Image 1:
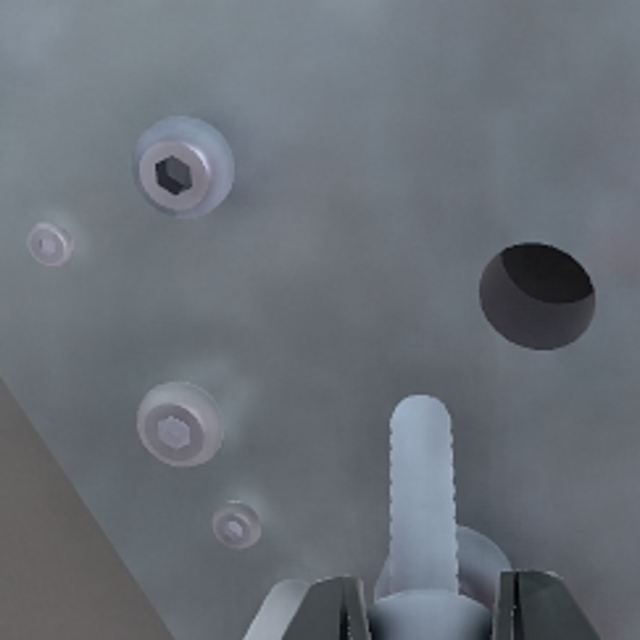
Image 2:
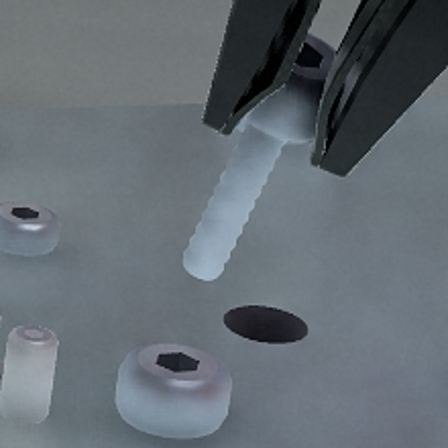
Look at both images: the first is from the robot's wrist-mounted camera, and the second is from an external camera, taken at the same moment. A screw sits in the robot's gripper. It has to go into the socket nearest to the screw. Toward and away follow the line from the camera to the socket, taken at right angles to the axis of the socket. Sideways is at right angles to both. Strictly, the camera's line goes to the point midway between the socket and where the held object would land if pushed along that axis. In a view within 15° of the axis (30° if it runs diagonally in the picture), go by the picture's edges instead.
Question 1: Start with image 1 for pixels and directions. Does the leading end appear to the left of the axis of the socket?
yes
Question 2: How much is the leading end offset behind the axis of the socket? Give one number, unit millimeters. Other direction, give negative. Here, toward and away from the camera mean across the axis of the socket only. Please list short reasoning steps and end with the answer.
Image 1: leading end at (420, 415), socket at (536, 297)
Image 2: leading end at (200, 267), socket at (265, 324)
Let g be the gap along the axis, d the offset away from image 1's camera, and s the offset to the right in image 1
s ≈ -4.6 mm
In image 1 it looks 12.5 mm out along the axis: 0.47 g + 0.88 d + 0.04 s = 12.5
In image 2 it looks 5.3 mm out along the axis: 0.91 g - 0.38 d - 0.18 s = 5.3
Solving: g = 8.9 mm, d = 9.6 mm
Answer: 9.6
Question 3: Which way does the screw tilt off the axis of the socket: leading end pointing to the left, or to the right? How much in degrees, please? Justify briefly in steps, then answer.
Leading end at (420, 415)
20 mm back along its center line: (424, 607)
If it were straight, that would be at (347, 563)
The difference has a component of 88.9 px to the right
At about 14.55 px/mm, that's 88.9 / 14.55 = 6.1 mm
Its back end leans asin(6.1 / 20) = 18° that way, so its leading end points to the left
Answer: left, 18°
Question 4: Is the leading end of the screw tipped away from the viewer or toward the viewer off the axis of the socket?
toward
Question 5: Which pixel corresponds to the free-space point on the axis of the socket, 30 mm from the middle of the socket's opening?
(453, 496)
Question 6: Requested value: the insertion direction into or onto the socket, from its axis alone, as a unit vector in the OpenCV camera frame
[0.25, -0.32, 0.92]
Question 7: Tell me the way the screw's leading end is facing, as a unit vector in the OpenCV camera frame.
[-0.02, -0.48, 0.88]
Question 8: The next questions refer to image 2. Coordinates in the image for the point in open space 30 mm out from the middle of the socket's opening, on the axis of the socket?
(302, 85)
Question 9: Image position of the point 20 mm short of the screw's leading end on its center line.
(265, 133)
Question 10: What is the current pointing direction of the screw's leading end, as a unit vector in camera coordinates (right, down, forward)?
[-0.39, 0.72, 0.57]
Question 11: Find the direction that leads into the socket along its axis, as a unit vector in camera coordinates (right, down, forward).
[-0.15, 0.89, 0.44]
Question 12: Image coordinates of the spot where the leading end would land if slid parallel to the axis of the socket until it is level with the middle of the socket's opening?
(190, 338)
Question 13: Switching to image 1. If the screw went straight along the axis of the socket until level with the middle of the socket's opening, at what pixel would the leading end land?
(446, 363)
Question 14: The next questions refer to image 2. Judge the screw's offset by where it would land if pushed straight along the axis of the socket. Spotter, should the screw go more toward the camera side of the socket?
No
